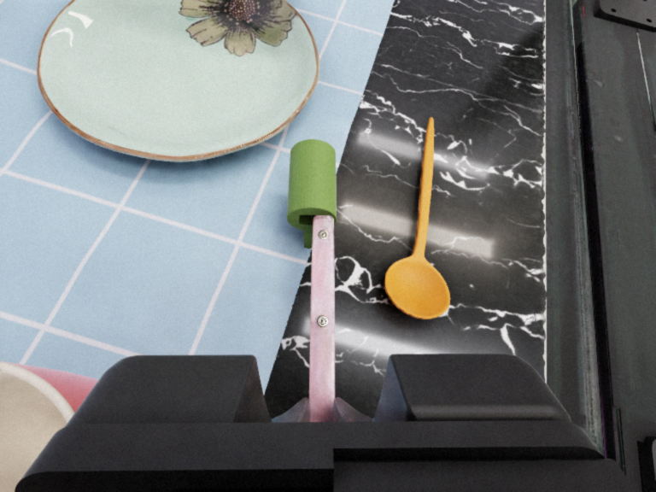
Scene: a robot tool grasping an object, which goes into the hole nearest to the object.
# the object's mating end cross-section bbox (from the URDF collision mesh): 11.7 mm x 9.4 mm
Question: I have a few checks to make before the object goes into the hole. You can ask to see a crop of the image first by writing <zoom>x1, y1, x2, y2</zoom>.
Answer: <zoom>270, 180, 380, 290</zoom>
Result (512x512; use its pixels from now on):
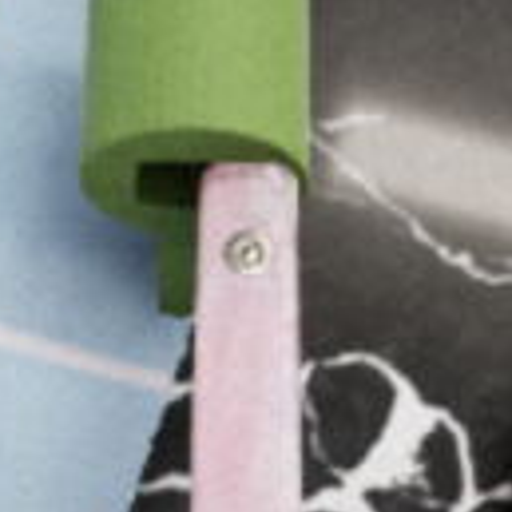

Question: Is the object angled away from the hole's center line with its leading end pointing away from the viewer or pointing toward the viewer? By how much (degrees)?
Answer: 0 degrees

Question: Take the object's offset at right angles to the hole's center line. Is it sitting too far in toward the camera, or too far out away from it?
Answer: Too far in toward the camera

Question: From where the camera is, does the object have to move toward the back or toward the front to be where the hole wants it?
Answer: back

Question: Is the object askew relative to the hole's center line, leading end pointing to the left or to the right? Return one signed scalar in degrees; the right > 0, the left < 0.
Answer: 0

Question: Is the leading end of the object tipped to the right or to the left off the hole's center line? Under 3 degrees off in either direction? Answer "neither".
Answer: neither

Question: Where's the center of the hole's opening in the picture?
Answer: (194, 185)

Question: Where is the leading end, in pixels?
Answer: (247, 176)

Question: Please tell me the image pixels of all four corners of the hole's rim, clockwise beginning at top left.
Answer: (137, 159), (257, 164), (248, 210), (135, 205)

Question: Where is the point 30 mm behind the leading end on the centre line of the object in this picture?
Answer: (246, 413)

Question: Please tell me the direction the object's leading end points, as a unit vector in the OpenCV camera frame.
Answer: [0.00, -0.91, 0.41]

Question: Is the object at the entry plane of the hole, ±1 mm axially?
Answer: yes

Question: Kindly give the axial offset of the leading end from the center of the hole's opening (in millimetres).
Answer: 1 mm

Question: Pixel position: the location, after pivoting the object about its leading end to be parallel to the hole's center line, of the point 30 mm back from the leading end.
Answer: (246, 413)

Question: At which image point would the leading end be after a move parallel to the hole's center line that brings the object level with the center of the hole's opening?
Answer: (247, 171)

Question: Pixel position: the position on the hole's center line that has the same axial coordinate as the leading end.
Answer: (194, 190)
